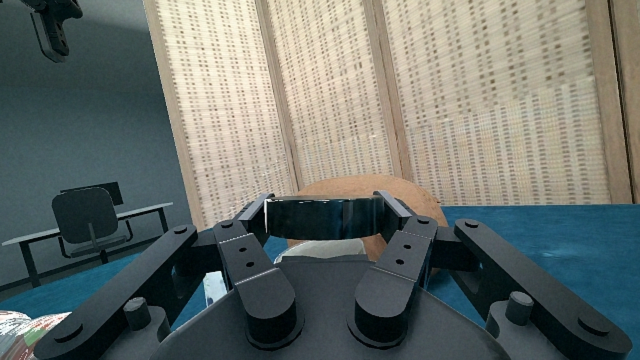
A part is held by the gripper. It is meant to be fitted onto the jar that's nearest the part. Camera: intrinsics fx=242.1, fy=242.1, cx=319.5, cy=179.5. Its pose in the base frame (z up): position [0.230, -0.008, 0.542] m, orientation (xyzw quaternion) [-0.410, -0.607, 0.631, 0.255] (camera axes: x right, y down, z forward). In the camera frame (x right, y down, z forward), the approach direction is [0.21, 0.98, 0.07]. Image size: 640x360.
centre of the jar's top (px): (318, 250)
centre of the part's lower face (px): (324, 227)
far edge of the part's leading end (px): (320, 220)
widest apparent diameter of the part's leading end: 119 px
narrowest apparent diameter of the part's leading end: 21 px
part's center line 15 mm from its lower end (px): (324, 200)
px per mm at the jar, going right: 1.6
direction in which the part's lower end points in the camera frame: [0.02, 1.00, -0.03]
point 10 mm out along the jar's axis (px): (315, 235)
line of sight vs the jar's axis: 70°

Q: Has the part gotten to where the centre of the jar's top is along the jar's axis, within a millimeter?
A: no
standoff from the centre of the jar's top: 19 mm
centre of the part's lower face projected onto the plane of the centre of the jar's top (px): (331, 259)

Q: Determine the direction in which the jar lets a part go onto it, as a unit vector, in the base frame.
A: [0.00, 0.00, -1.00]

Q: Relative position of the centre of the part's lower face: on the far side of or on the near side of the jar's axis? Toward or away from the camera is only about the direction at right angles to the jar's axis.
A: near side

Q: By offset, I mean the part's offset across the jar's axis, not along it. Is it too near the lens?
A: Yes

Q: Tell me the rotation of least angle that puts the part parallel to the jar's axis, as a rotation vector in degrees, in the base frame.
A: [6, 11, 0]

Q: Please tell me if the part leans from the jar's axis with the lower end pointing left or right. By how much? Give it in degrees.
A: left, 11°

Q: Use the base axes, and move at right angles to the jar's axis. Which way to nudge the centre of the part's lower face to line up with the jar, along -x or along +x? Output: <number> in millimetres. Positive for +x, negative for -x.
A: -11

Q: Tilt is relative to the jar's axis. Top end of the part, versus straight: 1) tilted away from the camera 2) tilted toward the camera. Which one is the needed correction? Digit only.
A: 2

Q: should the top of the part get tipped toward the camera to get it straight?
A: yes

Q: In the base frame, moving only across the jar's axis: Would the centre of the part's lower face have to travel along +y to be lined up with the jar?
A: no

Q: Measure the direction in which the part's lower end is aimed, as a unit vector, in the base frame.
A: [0.19, -0.10, -0.98]
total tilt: 12°
